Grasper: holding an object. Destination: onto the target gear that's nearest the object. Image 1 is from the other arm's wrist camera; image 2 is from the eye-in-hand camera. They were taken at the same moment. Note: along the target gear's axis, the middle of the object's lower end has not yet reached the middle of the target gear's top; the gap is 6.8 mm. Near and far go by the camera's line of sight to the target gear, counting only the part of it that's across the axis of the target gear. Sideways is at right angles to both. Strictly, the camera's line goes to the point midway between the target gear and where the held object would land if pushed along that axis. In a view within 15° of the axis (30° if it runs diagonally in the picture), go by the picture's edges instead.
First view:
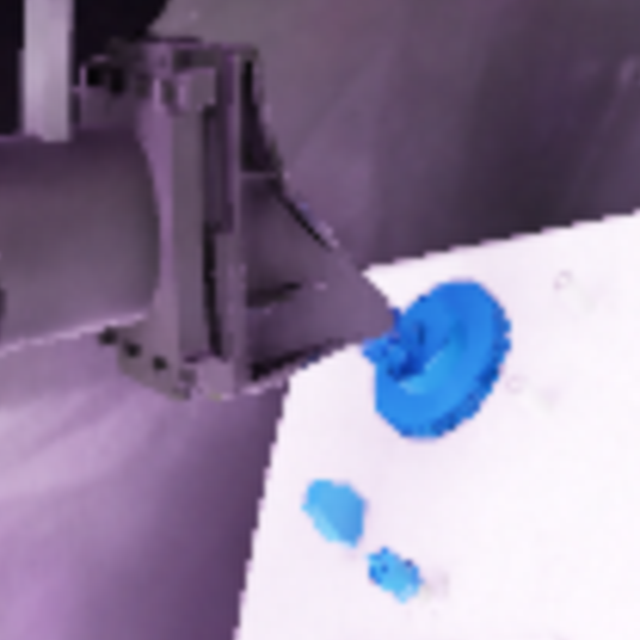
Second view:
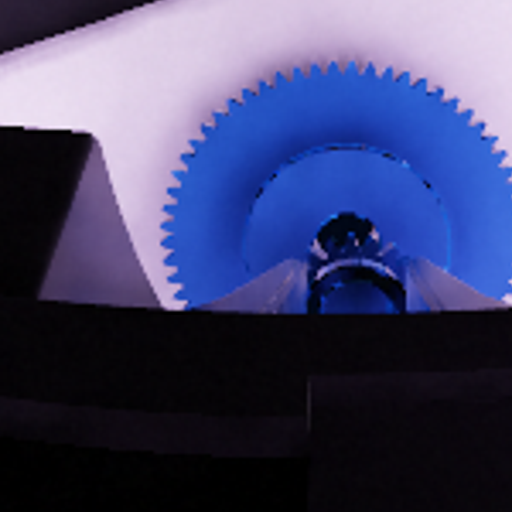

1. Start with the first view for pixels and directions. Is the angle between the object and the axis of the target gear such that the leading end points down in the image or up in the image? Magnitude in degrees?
Down, 2.5°
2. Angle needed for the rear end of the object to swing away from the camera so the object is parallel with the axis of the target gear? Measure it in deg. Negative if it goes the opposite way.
-1.6
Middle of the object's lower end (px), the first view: (395, 347)
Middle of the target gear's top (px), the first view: (415, 336)
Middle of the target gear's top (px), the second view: (347, 245)
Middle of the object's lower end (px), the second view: (354, 299)
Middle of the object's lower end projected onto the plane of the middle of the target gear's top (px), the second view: (353, 292)
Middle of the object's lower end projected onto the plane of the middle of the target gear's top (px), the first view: (406, 356)
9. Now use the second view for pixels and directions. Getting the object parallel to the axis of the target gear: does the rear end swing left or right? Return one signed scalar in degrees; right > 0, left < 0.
1.0
